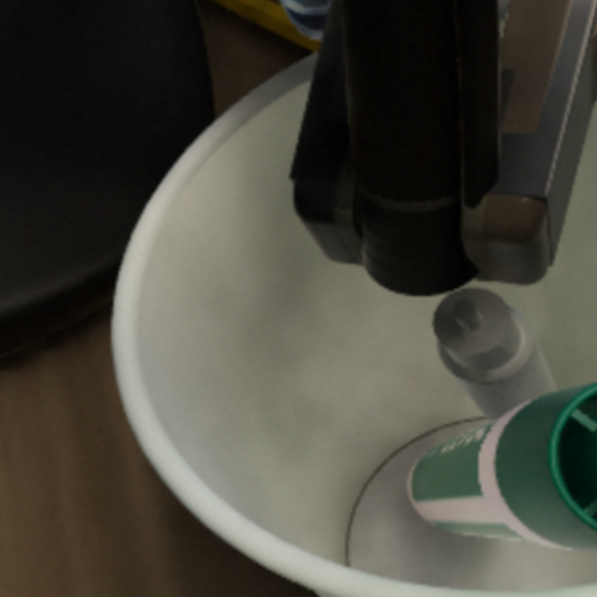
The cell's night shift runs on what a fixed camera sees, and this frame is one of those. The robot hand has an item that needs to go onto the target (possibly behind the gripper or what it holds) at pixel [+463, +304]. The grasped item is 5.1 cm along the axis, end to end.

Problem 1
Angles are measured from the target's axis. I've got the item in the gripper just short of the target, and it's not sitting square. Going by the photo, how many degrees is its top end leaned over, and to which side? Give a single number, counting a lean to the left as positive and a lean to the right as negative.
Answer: -4°
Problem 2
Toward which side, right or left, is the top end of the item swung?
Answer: right
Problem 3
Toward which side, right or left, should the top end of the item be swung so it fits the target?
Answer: left
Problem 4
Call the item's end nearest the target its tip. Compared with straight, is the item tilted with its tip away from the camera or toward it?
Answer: It's tilted with its tip toward the camera.
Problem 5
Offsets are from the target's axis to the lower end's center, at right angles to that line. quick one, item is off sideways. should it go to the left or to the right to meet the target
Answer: to the right
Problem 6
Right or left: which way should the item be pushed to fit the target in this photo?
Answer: It should be pushed to the right.
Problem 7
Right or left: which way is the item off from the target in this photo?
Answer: It's off to the left.
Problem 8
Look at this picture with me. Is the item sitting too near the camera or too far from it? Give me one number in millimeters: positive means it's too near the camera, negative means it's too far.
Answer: +5.1 mm
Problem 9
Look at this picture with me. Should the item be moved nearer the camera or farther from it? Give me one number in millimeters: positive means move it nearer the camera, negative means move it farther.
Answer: -5.1 mm
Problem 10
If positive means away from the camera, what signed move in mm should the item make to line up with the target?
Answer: +5.1 mm
